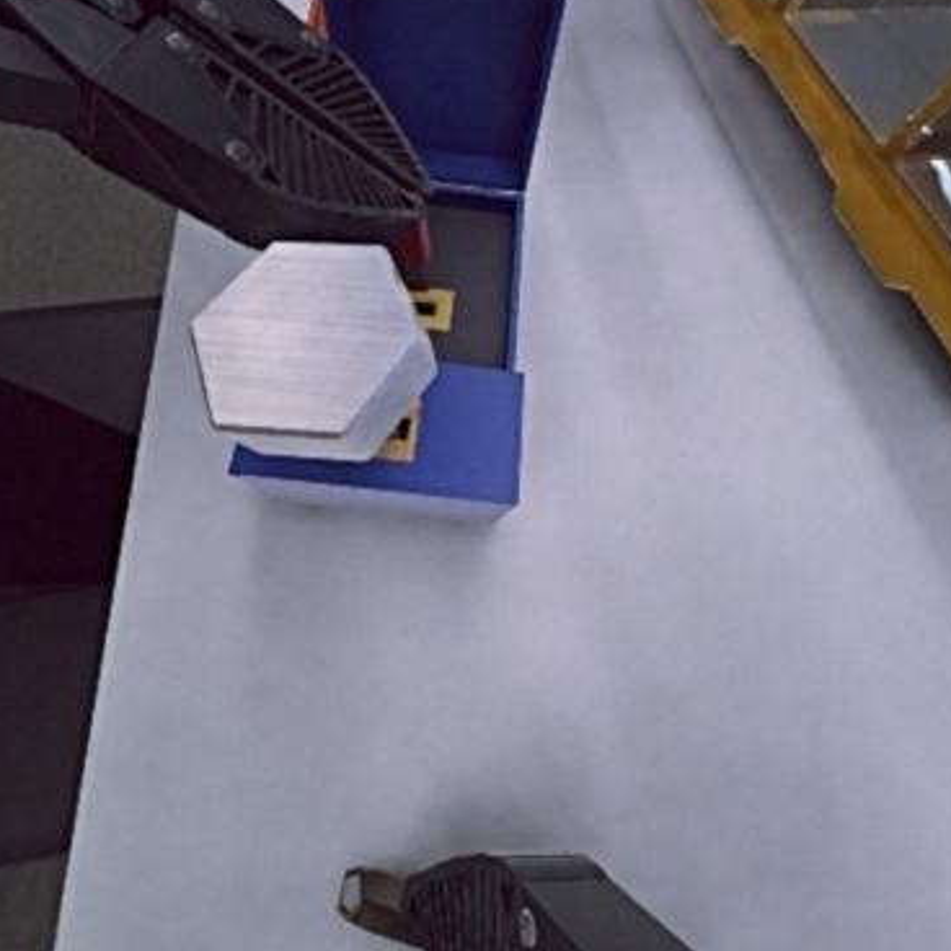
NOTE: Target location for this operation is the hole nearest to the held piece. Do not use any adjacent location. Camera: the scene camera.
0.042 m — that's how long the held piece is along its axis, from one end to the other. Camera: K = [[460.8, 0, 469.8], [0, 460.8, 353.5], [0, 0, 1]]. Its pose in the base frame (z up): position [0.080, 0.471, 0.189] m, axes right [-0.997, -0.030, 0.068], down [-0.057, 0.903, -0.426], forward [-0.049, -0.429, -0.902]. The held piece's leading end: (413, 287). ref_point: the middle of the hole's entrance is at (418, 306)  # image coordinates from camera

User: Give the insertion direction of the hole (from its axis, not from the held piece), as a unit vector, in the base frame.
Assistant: [0.00, 0.00, -1.00]

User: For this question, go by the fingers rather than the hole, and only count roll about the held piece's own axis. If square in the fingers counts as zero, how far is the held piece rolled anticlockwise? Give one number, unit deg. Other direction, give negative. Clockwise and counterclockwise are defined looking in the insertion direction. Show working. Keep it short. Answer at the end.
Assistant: Across its bottom, its midline runs from (398, 285) to (428, 289)
Square in the fingers, that would run from (398, 285) to (428, 288)
So it's rolled about 1° clockwise
So: -1

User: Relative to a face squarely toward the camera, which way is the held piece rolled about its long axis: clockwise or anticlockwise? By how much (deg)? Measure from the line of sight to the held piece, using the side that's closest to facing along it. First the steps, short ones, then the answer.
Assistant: Across its bottom, its midline runs from (398, 285) to (428, 289)
Square to the camera, that would run from (398, 290) to (428, 283)
So it's rolled about 24° clockwise
So: Clockwise, 24°

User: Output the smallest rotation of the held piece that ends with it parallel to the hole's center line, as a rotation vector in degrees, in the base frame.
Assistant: [-4, -6, 0]
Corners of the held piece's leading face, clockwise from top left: (400, 280), (429, 284), (427, 294), (397, 290)
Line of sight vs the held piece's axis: 38°
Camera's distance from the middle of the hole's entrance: 18.3 cm
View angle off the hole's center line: 31°
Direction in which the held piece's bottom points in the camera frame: [0.04, 0.48, 0.87]
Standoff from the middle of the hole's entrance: 12.4 mm
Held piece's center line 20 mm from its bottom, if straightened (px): (410, 253)
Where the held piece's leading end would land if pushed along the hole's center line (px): (414, 304)
